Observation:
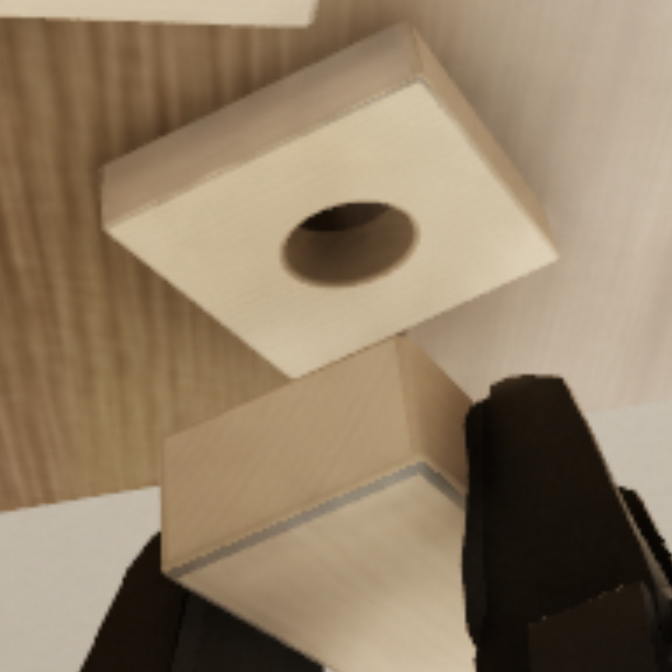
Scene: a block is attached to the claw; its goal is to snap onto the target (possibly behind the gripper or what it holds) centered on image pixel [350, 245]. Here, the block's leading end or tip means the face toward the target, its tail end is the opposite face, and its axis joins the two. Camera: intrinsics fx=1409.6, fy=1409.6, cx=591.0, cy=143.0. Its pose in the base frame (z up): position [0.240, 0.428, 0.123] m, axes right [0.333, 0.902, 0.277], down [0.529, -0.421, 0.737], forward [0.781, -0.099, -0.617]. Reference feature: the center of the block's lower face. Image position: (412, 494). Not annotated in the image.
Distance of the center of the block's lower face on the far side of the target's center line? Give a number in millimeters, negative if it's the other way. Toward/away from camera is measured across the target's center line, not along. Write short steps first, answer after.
Leading end at (412, 494), target at (350, 245)
Gap along the axis ≈ 34.0 mm
Pushed straight on, it lands at (361, 266)
Its miss has a component of 23.0 px to the far side
Scale that way ≈ 4.53 px/mm
Offset = 23.0 / 4.53 = 5.1 mm
Final answer: 5.1
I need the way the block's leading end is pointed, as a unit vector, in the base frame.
[0.07, 0.01, -1.00]
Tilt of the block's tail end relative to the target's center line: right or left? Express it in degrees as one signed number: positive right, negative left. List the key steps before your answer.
Leading end at (412, 494)
10 mm back along its center line: (426, 571)
If it were straight, that would be at (430, 573)
The difference has a component of 3.3 px left
At about 8.98 px/mm, that's 3.3 / 8.98 = 0.4 mm
Its tail end leans asin(0.4 / 10) = 2° that way, so its leading end points right
Final answer: -2
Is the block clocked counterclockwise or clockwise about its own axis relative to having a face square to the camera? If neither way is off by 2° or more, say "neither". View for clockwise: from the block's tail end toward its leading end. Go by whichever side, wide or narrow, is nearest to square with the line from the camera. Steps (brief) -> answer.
Across its leading end, its midline runs from (303, 543) to (524, 445)
Square to the camera, that would run from (287, 522) to (534, 468)
So it's rolled about 22° counterclockwise
Final answer: Counterclockwise
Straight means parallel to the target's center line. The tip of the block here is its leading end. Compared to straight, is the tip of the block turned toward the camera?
No
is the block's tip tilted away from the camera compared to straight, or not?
yes
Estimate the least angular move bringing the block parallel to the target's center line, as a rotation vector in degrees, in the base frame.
[-1, 4, 0]
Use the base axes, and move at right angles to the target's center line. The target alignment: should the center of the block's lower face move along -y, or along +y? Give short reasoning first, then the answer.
Move right ≈ -0.8 mm, along [0.35, 0.94, 0.00]
Move to the far side ≈ -5.1 mm, along [0.94, -0.35, 0.00]
y: -0.8 × 0.94 + -5.1 × -0.35 = 1.0 mm
Final answer: +y
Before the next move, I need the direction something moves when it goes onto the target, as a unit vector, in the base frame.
[0.00, 0.00, -1.00]
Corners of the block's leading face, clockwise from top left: (151, 435), (402, 319), (615, 541), (418, 626)
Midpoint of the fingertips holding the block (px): (388, 498)
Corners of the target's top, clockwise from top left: (96, 229), (424, 72), (564, 259), (291, 384)
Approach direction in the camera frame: [-0.28, -0.74, 0.62]
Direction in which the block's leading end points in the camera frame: [-0.24, -0.70, 0.67]
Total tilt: 4°
